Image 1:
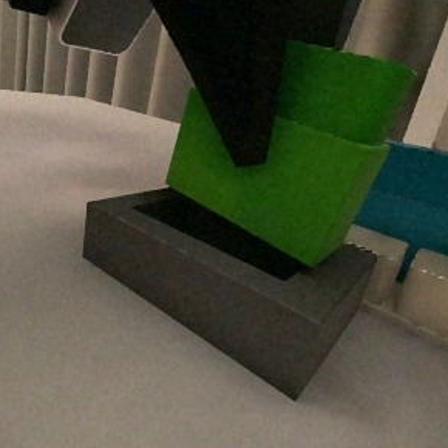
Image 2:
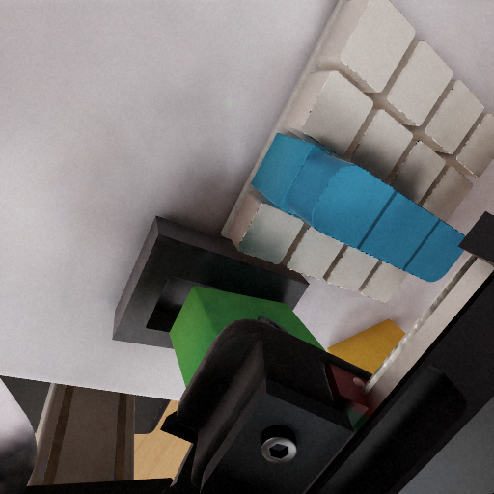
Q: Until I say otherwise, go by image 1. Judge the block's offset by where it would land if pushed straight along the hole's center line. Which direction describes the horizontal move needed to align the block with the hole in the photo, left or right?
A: Left

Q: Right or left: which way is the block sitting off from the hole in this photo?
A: right

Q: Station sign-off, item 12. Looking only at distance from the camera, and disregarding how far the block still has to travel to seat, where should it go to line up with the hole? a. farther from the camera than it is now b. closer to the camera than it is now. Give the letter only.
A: b

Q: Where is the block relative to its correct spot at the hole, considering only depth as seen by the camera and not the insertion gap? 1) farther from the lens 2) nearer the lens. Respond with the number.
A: 1

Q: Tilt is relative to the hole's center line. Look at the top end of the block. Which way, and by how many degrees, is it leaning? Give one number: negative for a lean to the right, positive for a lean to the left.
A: -6°

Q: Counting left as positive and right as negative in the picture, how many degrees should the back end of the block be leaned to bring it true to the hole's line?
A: 6°

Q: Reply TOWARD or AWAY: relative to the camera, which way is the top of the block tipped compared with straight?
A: TOWARD

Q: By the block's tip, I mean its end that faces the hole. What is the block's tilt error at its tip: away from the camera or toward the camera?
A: The tip is off by 3° away from the camera.
